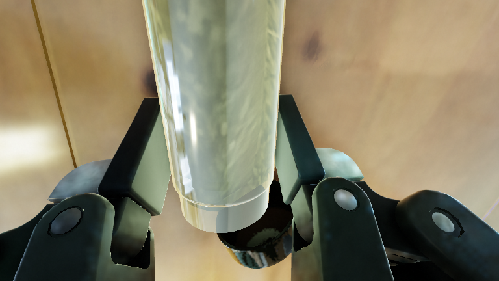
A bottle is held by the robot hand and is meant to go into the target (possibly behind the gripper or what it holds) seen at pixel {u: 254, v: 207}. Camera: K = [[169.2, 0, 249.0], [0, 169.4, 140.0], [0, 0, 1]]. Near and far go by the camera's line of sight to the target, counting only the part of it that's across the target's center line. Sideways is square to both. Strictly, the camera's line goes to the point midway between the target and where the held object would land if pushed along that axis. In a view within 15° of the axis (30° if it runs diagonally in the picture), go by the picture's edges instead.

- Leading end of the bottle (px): [226, 196]
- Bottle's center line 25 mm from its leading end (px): [224, 148]
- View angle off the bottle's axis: 52°
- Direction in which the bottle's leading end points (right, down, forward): [-0.01, 0.94, 0.35]
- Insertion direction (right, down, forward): [0.35, 0.86, 0.38]
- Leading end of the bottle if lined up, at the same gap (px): [244, 186]
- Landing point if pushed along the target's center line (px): [237, 218]

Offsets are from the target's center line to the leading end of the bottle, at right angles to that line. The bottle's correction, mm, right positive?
9.8 mm

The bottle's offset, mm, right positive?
-9.8 mm
